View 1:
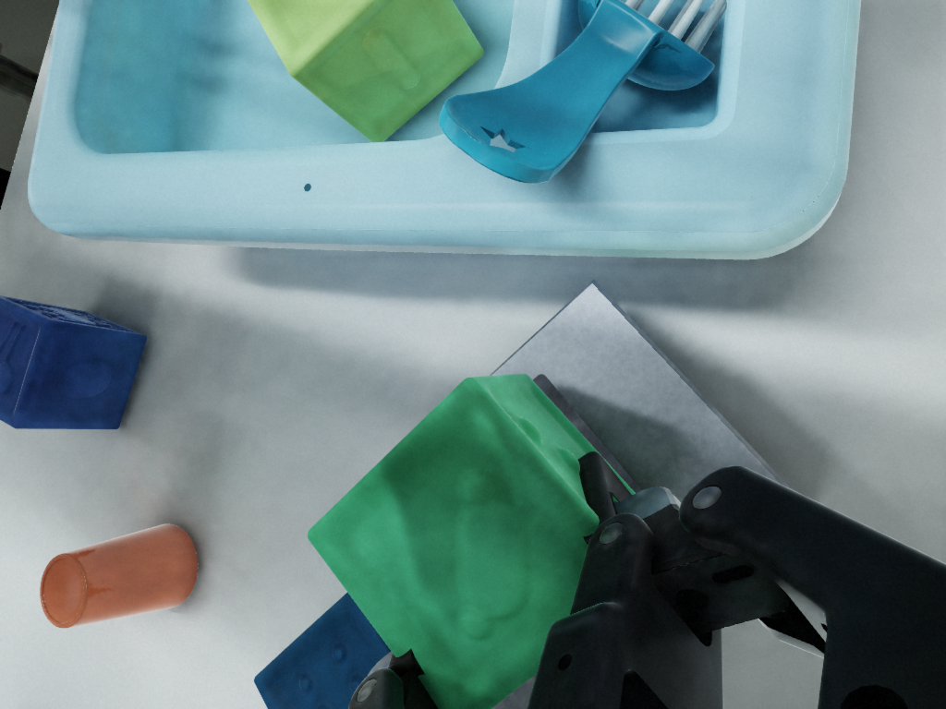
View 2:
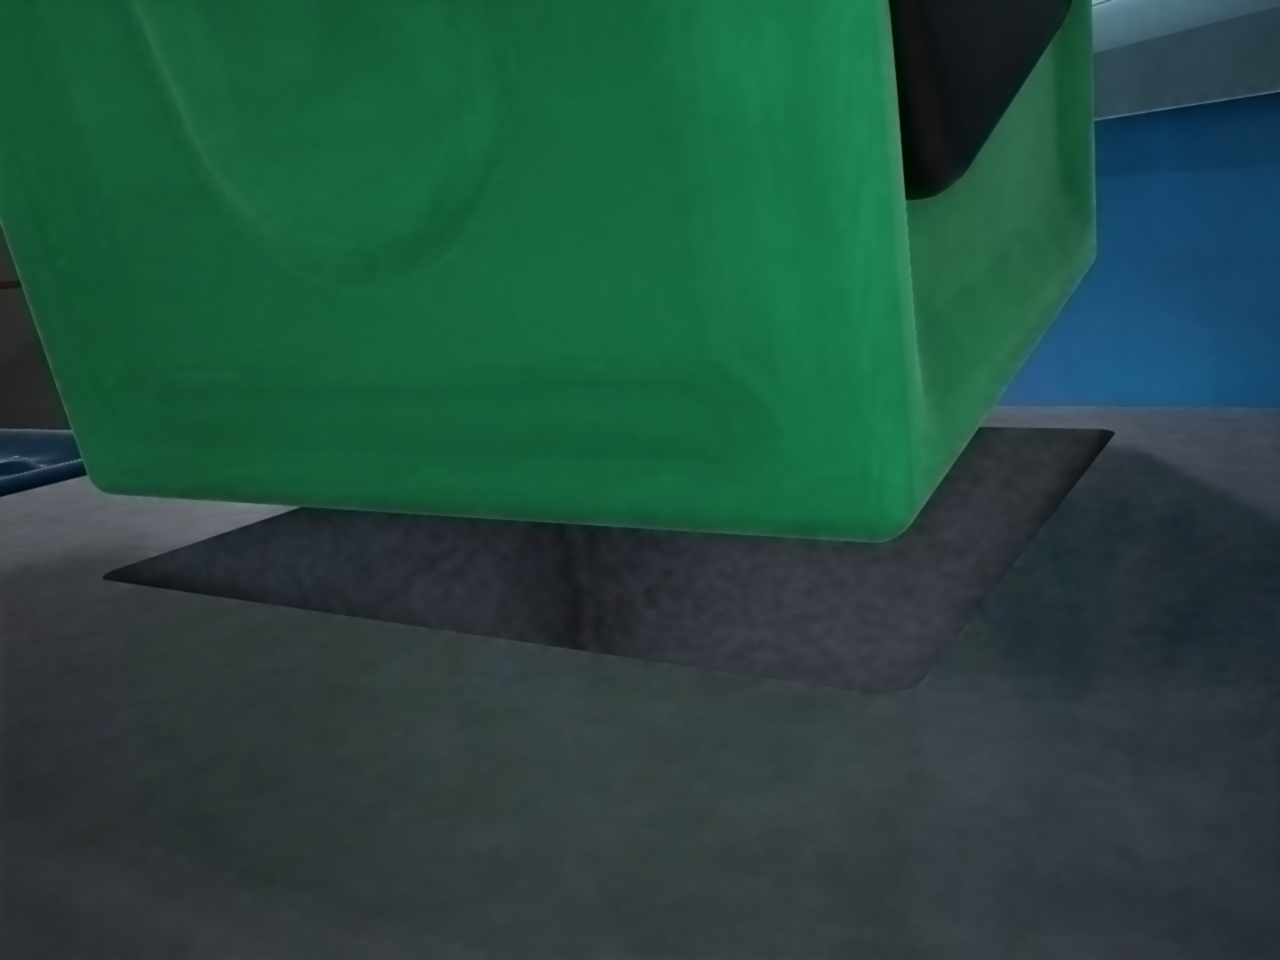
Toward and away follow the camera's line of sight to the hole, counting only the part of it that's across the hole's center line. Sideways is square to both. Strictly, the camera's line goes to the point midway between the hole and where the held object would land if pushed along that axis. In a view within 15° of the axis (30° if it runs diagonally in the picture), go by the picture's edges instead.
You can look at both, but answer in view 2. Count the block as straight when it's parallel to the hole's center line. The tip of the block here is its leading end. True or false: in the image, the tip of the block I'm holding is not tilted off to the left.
True
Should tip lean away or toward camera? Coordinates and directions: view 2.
toward
